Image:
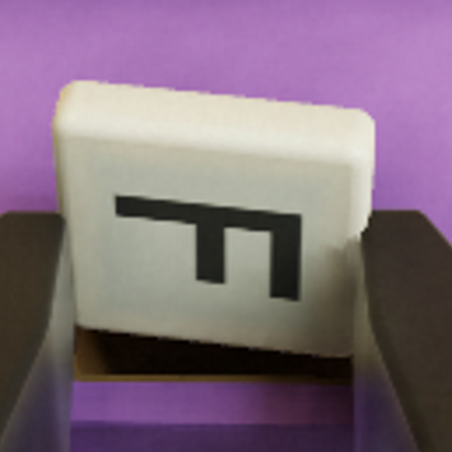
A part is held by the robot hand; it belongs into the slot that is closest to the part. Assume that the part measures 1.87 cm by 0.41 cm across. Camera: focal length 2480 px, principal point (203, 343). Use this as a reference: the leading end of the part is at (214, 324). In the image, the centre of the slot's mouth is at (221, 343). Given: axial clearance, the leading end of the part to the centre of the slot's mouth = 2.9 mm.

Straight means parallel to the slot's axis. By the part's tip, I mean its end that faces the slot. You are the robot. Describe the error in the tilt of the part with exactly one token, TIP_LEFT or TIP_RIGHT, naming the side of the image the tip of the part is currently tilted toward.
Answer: TIP_LEFT
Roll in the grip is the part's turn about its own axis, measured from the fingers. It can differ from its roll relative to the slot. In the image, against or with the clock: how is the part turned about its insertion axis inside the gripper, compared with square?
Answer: with the clock
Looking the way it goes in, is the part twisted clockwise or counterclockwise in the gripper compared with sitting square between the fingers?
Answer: It's twisted clockwise in the gripper.
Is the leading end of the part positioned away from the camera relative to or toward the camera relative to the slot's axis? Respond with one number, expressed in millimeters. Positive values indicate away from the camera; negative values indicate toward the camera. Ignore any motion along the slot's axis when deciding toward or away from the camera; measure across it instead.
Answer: -0.5
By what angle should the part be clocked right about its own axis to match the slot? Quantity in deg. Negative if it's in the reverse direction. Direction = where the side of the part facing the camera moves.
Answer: 0
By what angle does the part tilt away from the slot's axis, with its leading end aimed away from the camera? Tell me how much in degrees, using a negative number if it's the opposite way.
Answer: -3
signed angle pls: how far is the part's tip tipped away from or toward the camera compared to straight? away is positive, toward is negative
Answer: -3°
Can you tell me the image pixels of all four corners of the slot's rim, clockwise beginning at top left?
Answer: (83, 311), (372, 312), (364, 377), (71, 374)
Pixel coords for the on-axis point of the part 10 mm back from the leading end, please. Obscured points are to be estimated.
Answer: (213, 215)
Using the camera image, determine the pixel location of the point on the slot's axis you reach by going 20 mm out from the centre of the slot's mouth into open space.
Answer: (150, 158)
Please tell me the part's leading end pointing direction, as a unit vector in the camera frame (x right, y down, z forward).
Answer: [0.01, 0.65, 0.76]
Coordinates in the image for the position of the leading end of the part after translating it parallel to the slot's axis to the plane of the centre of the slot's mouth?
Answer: (224, 348)
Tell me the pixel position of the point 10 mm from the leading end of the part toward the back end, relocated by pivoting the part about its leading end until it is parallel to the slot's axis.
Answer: (180, 233)
